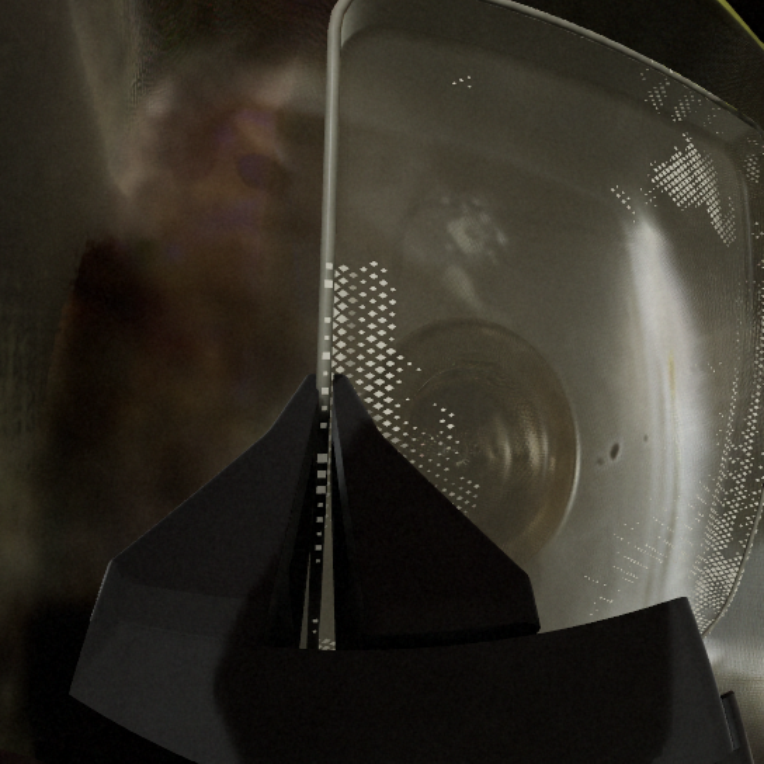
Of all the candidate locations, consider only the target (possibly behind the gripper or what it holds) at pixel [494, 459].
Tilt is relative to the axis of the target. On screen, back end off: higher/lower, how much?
Lower, 18.6°

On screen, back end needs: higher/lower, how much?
Higher, 18.6°

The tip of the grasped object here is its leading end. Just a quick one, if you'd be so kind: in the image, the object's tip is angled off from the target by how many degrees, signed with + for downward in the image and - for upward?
-18.6°

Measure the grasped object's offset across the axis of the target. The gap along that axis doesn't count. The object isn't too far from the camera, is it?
Yes, it is.

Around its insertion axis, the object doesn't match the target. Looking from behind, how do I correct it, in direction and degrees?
Clockwise by 5.7°

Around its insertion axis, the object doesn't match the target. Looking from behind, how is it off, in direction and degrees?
Counter-clockwise by 5.7°

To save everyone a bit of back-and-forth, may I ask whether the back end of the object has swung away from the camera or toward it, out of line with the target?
Toward

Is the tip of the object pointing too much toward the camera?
No

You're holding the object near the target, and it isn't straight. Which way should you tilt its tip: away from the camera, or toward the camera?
toward

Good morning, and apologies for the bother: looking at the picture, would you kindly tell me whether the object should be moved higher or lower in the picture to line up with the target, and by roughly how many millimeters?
Lower, by 11.5 mm
